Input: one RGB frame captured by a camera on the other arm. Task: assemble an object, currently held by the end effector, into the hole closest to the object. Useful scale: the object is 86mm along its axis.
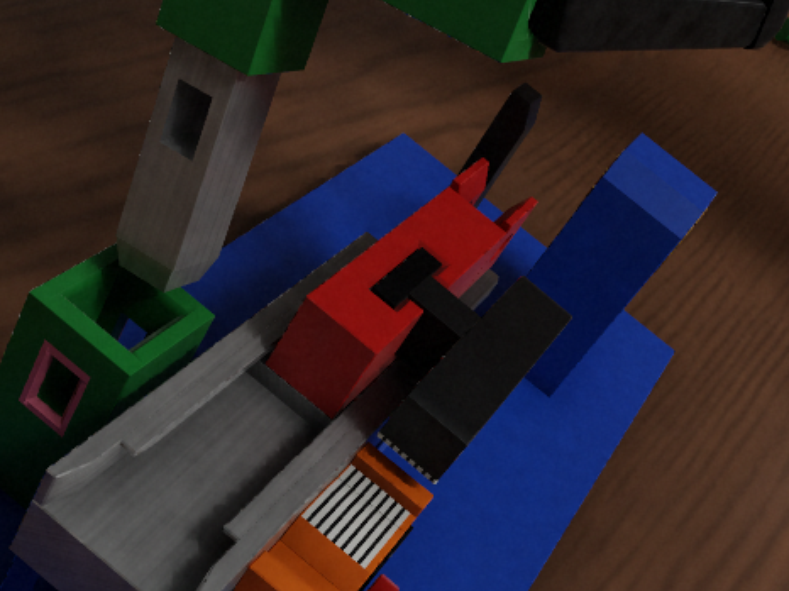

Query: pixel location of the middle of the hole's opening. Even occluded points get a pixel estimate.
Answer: (126, 303)
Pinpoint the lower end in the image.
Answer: (159, 273)
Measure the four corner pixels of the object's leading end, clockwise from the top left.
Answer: (115, 264), (155, 252), (201, 281), (163, 295)
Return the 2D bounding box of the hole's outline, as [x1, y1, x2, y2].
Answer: [63, 259, 186, 350]
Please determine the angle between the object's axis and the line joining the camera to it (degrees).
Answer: 63
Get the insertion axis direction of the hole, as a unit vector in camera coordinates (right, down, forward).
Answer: [-0.49, 0.66, 0.57]
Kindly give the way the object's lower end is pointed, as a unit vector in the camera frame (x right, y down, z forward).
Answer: [-0.38, 0.84, 0.39]
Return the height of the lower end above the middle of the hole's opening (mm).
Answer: 4.7
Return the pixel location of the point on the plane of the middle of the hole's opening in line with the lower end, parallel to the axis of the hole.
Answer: (151, 289)
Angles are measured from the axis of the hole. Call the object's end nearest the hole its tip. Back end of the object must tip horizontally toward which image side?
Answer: Right
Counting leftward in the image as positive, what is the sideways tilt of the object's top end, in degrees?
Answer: 7°
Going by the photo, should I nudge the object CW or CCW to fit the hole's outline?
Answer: Nudge it 5° CCW.
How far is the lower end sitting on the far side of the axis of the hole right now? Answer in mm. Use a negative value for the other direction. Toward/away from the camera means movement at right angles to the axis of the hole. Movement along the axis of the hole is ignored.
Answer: 6.2
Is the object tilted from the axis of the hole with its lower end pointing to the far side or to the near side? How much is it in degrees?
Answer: 14° to the near side
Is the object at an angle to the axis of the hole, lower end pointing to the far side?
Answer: no
